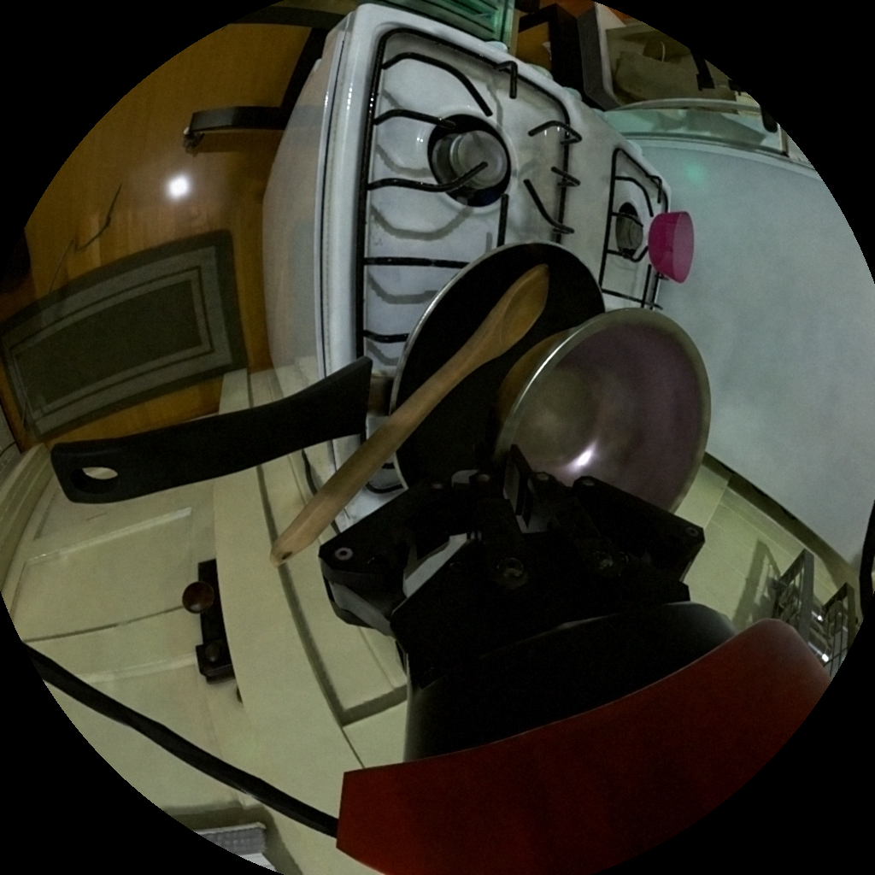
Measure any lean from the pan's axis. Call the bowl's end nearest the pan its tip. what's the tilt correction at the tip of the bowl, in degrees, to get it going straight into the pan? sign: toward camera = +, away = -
+25°
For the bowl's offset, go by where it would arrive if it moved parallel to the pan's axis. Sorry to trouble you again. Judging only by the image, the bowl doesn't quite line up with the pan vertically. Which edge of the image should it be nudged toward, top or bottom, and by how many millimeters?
Top, 4.7 mm
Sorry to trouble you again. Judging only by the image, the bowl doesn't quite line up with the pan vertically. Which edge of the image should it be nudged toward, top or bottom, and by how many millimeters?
Top, 4.7 mm
